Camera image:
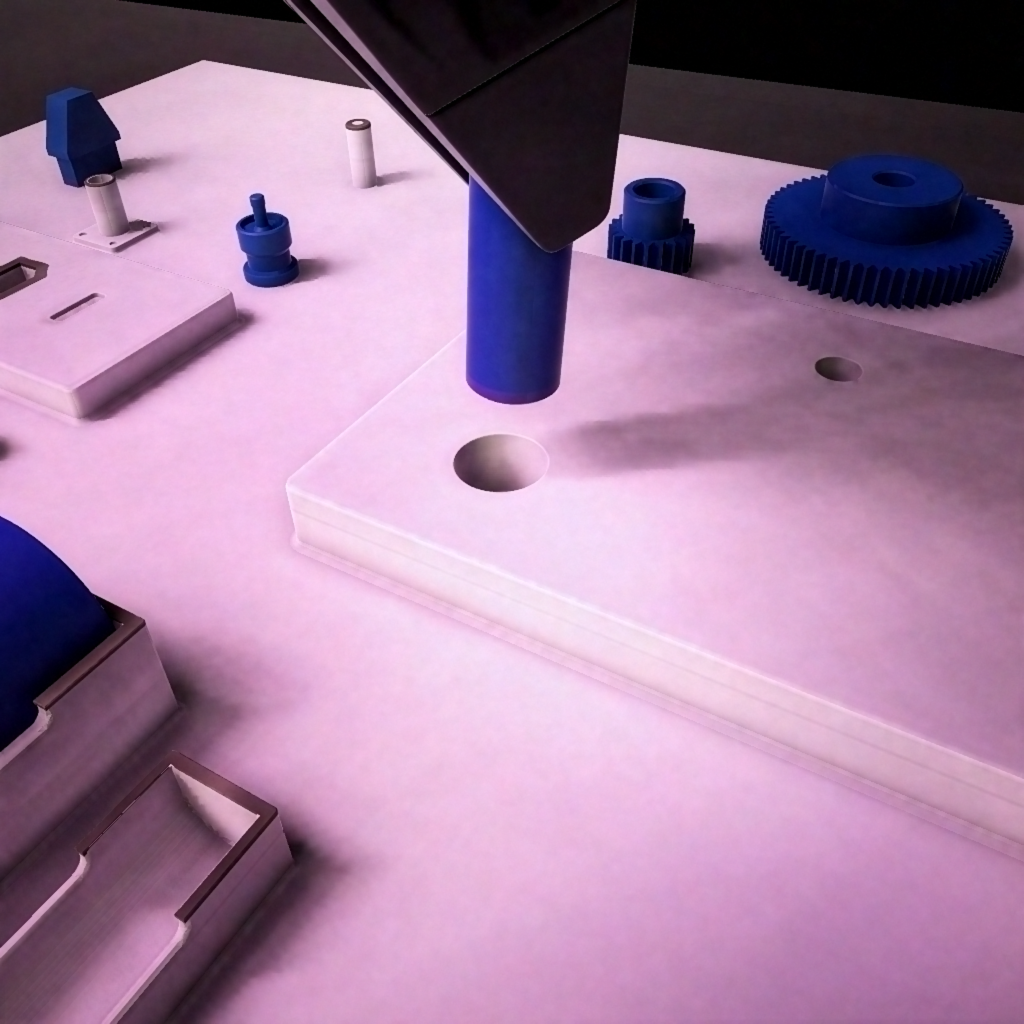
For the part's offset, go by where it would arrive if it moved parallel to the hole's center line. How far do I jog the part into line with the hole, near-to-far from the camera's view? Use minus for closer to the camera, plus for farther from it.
-1.4 mm
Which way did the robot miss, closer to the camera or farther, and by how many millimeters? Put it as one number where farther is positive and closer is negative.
+1.4 mm
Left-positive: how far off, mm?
-2.5 mm
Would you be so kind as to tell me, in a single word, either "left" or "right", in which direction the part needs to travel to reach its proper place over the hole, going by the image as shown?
left
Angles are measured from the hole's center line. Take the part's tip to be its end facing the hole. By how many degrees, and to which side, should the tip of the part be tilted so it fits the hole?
4° to the right
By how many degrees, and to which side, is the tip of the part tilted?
4° to the left
